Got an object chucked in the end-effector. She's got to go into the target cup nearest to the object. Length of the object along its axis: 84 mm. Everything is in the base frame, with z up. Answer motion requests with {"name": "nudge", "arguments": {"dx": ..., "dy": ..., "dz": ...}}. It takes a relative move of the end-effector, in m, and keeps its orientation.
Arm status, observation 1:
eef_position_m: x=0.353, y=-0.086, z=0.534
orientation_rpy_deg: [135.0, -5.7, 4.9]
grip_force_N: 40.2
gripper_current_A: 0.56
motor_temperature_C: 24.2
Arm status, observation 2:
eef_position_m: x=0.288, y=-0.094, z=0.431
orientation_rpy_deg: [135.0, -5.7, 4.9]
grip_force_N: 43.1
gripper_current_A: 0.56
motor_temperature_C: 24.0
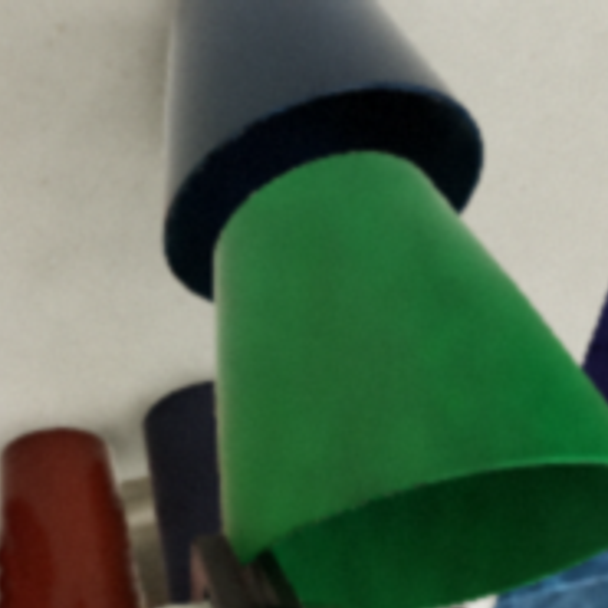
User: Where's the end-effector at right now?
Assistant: x=0.288, y=-0.094, z=0.431

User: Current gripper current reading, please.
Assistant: 0.56 A

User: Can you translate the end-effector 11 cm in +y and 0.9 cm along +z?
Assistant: {"name": "nudge", "arguments": {"dx": 0.000, "dy": 0.110, "dz": 0.009}}
